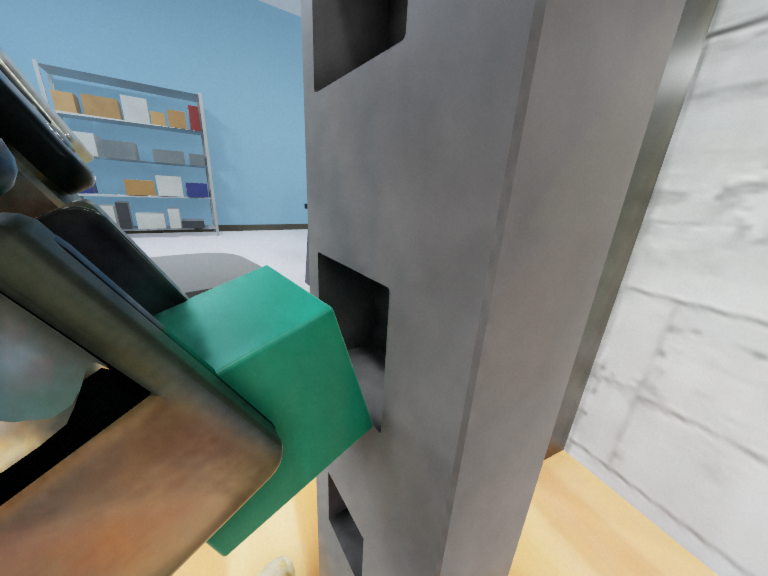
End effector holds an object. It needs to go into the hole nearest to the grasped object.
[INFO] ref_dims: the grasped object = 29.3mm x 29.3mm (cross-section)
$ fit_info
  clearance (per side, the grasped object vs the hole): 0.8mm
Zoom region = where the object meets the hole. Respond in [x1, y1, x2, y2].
[90, 120, 480, 510]
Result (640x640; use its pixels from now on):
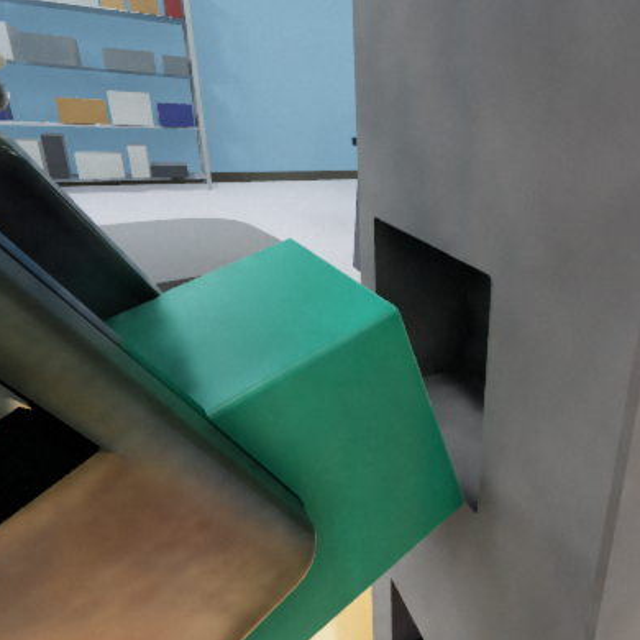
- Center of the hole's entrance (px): (419, 349)
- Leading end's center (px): (374, 362)
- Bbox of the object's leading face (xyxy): [291, 235, 467, 503]
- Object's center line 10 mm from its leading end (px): (301, 407)
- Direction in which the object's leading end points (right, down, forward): [0.75, -0.45, 0.48]
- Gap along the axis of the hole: 6.6 mm
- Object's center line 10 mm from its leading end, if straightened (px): (292, 382)
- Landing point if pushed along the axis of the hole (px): (420, 350)

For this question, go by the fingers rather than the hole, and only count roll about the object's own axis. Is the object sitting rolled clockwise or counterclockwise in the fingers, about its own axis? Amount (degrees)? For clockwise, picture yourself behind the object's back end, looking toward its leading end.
1 degree clockwise

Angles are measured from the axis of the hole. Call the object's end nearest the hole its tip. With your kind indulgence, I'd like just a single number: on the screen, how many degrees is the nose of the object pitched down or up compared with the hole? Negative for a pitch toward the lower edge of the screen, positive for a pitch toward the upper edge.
+18°

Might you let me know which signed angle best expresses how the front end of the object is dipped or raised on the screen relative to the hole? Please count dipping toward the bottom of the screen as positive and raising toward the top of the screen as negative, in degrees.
-18°

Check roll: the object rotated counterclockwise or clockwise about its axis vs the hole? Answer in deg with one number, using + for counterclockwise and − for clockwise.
-1

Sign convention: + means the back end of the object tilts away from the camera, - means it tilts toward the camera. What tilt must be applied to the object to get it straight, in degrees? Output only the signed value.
-5

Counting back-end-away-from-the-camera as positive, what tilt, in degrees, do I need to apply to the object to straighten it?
-5 degrees
